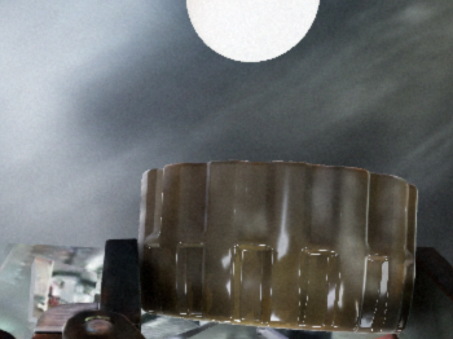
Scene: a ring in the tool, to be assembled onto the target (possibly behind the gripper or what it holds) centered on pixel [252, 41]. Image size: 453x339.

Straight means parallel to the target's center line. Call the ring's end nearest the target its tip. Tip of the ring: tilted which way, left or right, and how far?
3° to the right

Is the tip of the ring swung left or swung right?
It's swung right.

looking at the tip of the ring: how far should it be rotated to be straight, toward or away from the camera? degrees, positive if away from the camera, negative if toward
+26°

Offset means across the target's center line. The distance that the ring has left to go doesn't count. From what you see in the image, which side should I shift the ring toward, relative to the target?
The left

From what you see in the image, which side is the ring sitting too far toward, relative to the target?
The right
